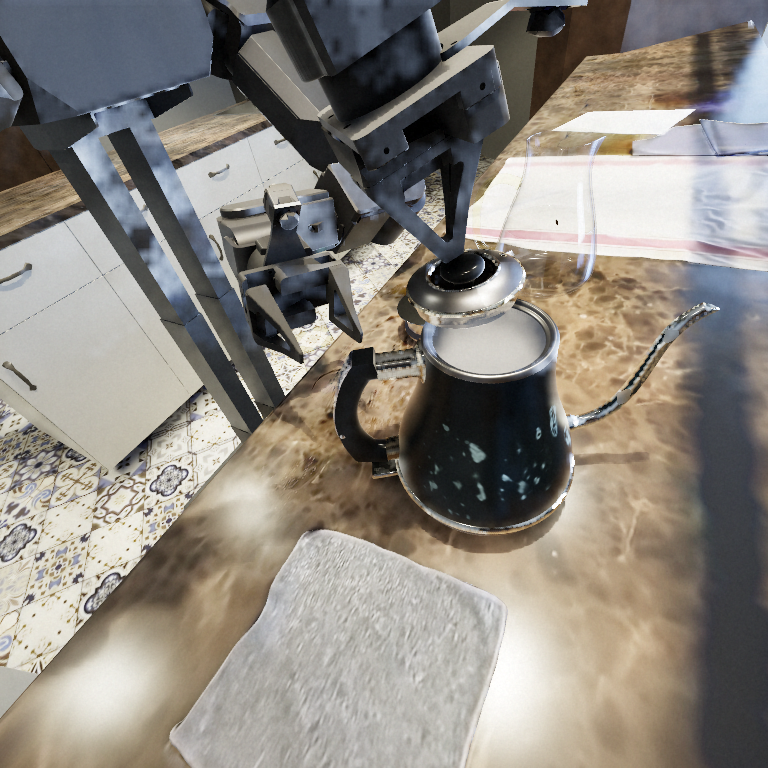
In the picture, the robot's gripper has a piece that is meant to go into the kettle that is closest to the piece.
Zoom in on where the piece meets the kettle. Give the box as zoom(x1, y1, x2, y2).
zoom(340, 120, 650, 430)
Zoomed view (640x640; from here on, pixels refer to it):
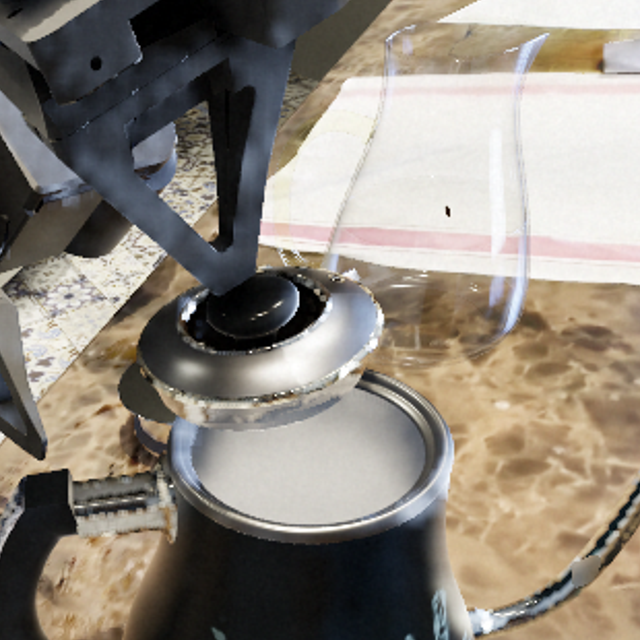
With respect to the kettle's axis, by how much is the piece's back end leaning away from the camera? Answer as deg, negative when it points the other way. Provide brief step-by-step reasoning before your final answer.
Leading end at [258, 367]
20 mm back along its center line: [252, 315]
If it were straight, that would be at [259, 314]
The difference has a component of 0.7 px towards the camera
At about 1.61 px/mm, that's 0.7 / 1.61 = 0.4 mm
Its back end leans asin(0.4 / 20) = 1° that way, so its leading end points away from the camera
So: -1
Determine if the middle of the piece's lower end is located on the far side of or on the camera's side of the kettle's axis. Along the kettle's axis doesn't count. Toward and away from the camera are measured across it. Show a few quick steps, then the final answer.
Leading end at [258, 367], kettle at [304, 435]
Gap along the axis ≈ 12.9 mm
Pushed straight in, it lands at [258, 398]
Its miss has a component of 37.7 px away from the camera
Scale that way ≈ 1.78 px/mm
Offset = 37.7 / 1.78 = 21.2 mm
So: Far side
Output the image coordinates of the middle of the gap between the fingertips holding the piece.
[234, 283]
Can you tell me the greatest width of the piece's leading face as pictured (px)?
211 px
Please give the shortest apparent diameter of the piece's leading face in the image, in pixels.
118 px
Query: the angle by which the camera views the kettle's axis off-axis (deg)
52 deg
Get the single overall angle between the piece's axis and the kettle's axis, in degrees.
6 deg
